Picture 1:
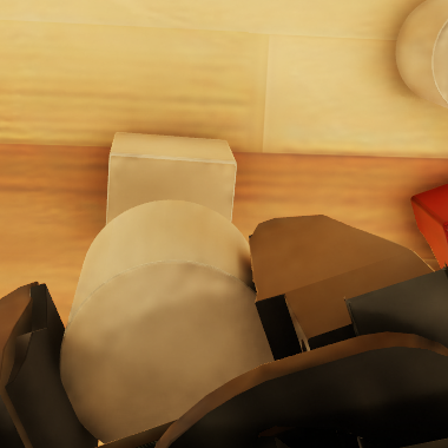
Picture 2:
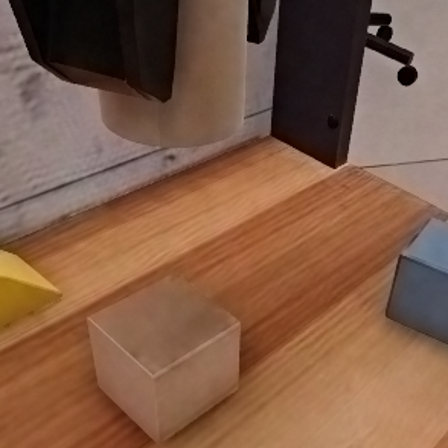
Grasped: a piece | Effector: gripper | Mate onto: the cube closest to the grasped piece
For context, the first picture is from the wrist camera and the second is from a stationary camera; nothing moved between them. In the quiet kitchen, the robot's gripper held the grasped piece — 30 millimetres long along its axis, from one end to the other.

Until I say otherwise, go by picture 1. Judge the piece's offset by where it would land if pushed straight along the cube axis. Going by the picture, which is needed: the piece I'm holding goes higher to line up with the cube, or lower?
lower
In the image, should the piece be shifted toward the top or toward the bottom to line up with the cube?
Toward the bottom
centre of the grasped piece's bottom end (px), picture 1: (170, 284)
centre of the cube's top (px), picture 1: (169, 218)
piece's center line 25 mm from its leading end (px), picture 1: (172, 350)
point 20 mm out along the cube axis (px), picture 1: (171, 243)
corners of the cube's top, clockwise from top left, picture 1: (108, 152), (238, 162), (227, 279), (102, 273)
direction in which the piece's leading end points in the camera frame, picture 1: [-0.10, -0.30, 0.95]
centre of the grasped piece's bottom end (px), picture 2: (173, 116)
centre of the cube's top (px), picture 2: (164, 318)
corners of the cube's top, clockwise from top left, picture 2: (84, 315), (174, 270), (242, 321), (152, 376)
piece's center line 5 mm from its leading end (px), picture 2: (173, 92)
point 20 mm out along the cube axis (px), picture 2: (161, 260)
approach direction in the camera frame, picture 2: [-0.11, 0.77, 0.63]
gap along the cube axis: 0.0607 m
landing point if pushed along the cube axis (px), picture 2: (181, 327)
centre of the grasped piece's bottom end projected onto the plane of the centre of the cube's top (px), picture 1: (165, 194)
